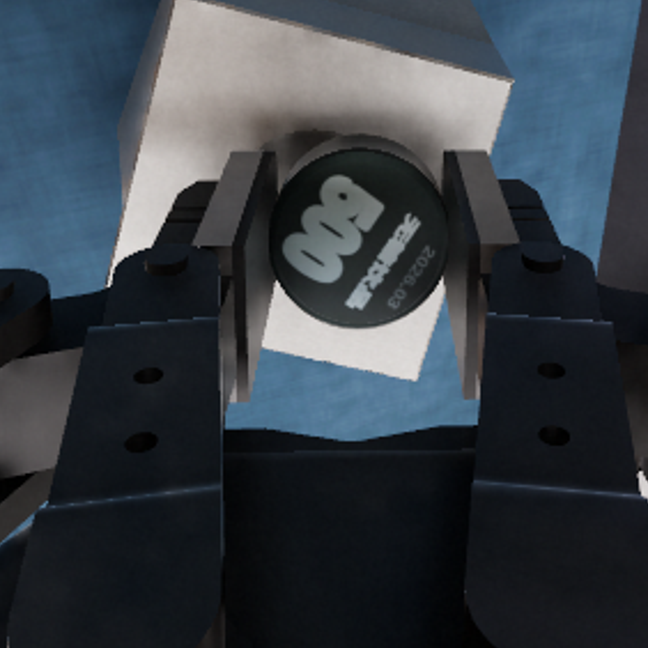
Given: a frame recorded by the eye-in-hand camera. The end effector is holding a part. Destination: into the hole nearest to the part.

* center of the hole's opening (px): (313, 210)
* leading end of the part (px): (360, 217)
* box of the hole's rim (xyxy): [227, 129, 399, 287]
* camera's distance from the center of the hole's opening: 16.9 cm
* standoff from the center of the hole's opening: 3 mm
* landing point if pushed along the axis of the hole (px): (360, 209)
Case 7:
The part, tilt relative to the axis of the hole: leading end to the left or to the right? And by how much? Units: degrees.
right, 2°
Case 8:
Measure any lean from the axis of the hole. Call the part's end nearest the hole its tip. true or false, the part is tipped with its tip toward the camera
false
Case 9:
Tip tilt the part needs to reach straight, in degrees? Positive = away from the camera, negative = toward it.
-11°
